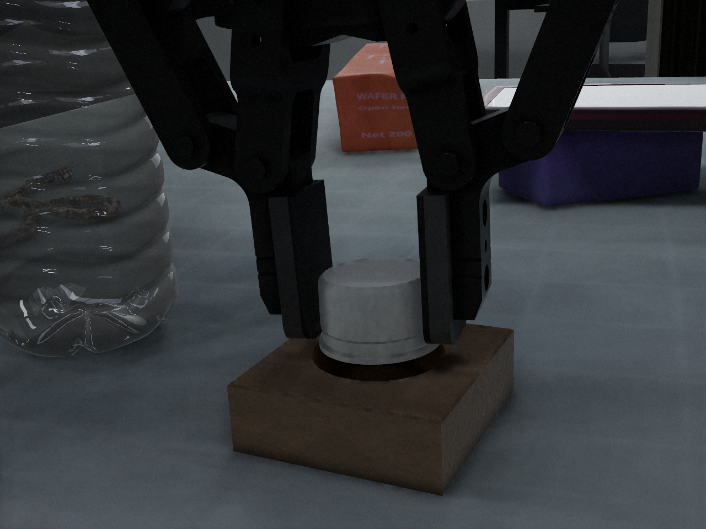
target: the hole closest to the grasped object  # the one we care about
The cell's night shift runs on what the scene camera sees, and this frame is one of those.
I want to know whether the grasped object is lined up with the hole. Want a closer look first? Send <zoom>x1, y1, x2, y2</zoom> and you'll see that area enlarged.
<zoom>280, 210, 530, 460</zoom>
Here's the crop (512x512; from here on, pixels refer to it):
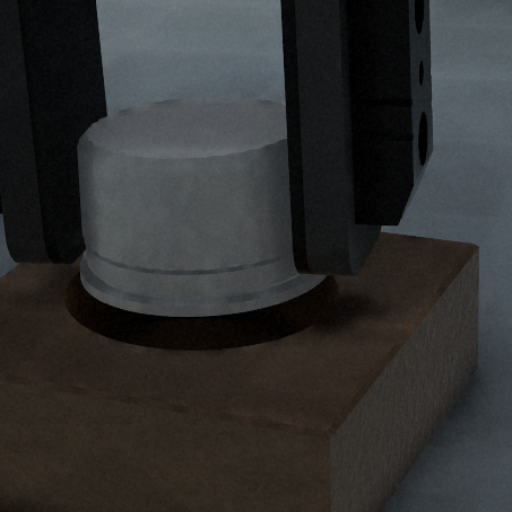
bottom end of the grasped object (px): (204, 267)
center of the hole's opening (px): (200, 290)
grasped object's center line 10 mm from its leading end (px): (199, 192)
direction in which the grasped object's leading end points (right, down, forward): [0.08, 0.96, 0.28]
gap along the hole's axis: 2.5 mm
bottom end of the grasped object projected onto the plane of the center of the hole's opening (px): (205, 285)
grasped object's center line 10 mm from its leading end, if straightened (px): (202, 192)
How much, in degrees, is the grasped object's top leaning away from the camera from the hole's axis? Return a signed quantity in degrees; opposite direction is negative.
+1
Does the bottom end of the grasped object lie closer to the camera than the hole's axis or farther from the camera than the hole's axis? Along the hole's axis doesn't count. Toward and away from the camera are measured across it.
farther
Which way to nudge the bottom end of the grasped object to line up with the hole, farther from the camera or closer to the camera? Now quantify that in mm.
1.5 mm closer
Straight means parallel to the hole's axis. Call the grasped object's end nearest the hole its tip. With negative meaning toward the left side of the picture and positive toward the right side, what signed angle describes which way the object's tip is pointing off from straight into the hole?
+2°
